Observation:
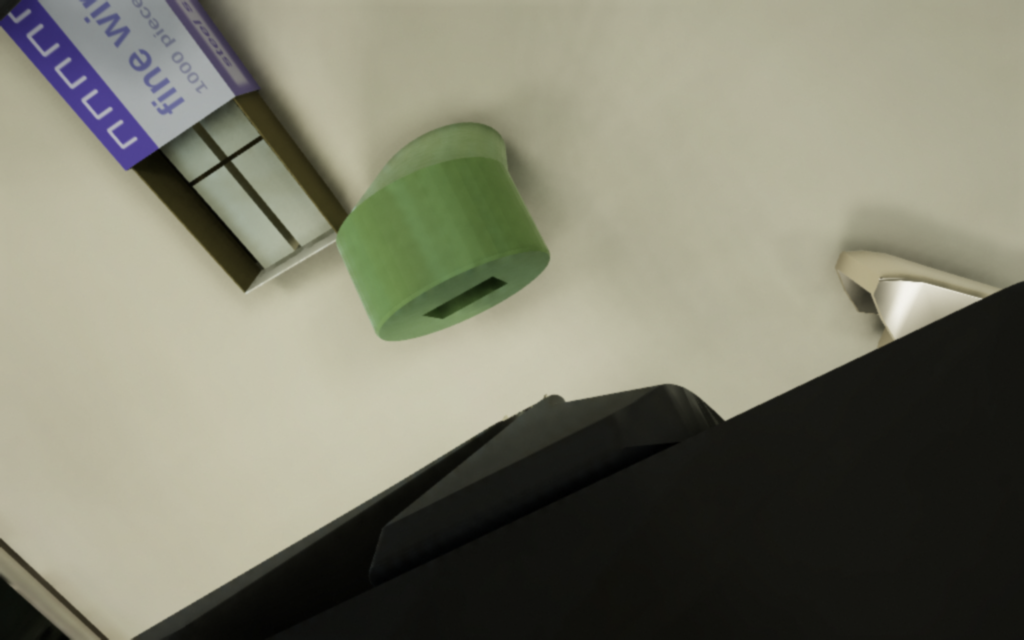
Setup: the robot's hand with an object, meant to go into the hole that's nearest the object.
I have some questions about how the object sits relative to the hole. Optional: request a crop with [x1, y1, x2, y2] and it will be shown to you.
[390, 170, 660, 440]
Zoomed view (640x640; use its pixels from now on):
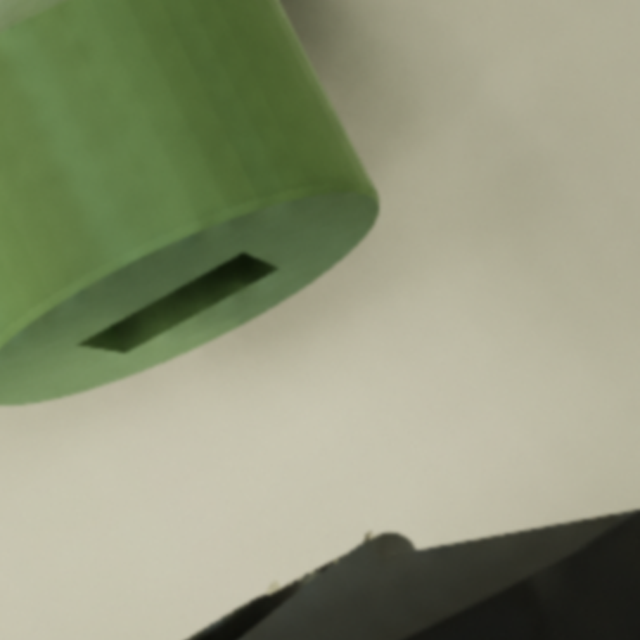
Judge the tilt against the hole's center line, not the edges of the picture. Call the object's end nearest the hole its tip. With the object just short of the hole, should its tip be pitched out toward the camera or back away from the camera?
Back away from the camera
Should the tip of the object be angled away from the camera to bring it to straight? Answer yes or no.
yes
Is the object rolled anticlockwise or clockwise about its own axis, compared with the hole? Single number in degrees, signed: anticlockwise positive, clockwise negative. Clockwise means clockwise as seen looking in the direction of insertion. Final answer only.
-2
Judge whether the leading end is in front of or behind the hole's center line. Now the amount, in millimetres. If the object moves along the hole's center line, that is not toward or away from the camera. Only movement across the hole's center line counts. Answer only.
Behind, 4.2 mm
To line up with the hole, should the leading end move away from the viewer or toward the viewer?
Toward
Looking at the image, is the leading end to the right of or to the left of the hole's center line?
Right
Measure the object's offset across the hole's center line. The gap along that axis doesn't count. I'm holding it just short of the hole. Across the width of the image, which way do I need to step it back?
To the left.
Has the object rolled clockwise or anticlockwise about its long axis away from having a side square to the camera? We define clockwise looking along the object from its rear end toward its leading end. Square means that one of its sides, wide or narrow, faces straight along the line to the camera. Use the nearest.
Anticlockwise
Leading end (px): (317, 564)
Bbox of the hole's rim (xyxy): [76, 252, 279, 353]
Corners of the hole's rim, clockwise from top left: (76, 345), (243, 252), (279, 268), (125, 353)
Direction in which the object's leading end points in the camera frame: [-0.48, -0.87, -0.02]
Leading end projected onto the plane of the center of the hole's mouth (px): (196, 311)
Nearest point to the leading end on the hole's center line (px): (306, 567)
